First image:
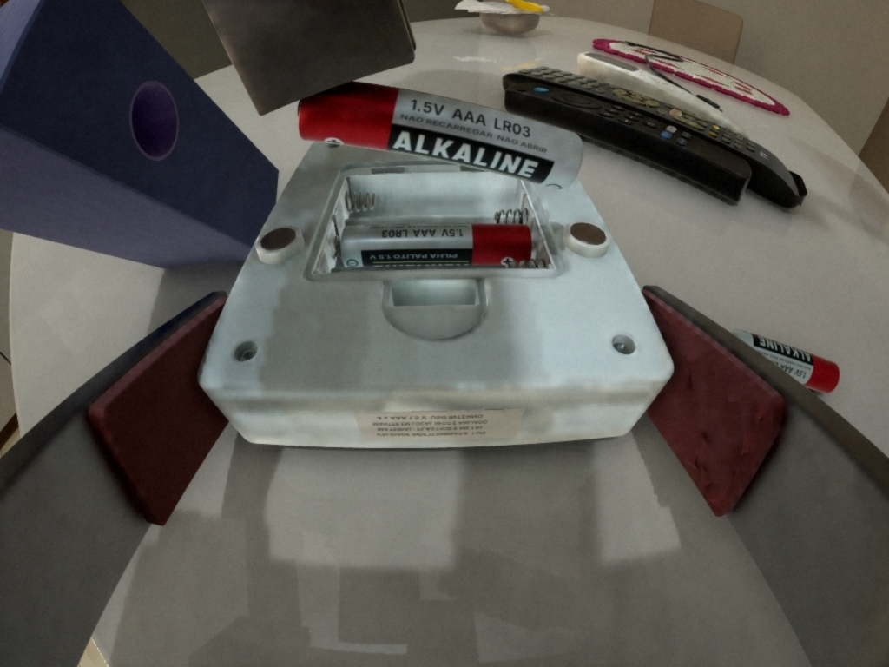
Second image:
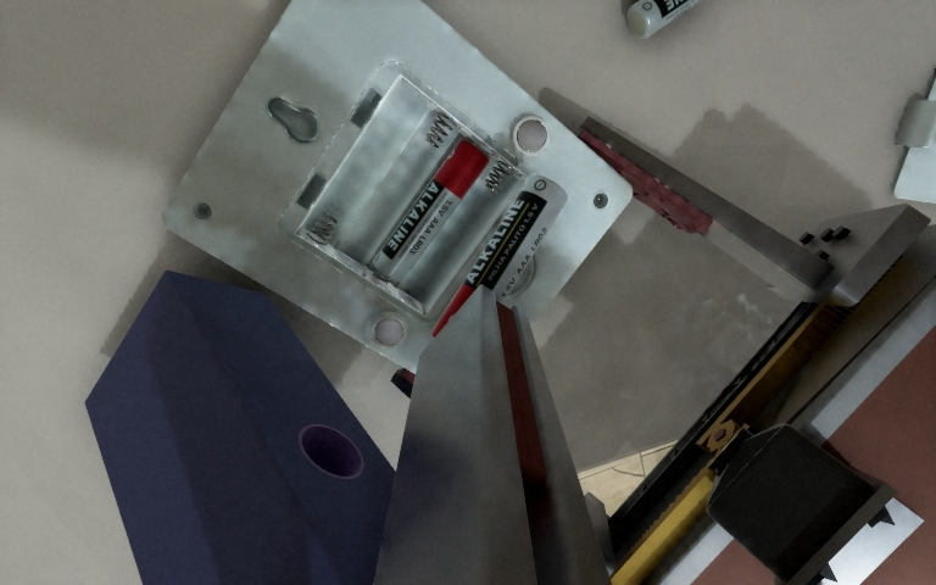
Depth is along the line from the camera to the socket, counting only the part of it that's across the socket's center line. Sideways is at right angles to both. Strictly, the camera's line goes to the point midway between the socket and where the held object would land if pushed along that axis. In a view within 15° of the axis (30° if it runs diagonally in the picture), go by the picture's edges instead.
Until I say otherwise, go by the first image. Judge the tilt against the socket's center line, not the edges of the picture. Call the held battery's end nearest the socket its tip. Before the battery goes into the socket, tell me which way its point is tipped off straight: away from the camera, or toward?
Toward
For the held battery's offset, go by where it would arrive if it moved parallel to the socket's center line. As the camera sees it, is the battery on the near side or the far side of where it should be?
the near side
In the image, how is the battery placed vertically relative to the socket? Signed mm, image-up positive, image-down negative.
-3.5 mm
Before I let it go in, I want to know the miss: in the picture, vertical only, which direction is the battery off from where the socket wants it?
Down
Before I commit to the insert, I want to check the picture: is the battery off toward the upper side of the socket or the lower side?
It's off toward the lower side in the picture.
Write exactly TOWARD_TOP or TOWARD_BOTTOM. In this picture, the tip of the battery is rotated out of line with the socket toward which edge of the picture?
TOWARD_TOP
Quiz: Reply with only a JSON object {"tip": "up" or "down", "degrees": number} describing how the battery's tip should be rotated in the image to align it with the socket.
{"tip": "down", "degrees": 13}
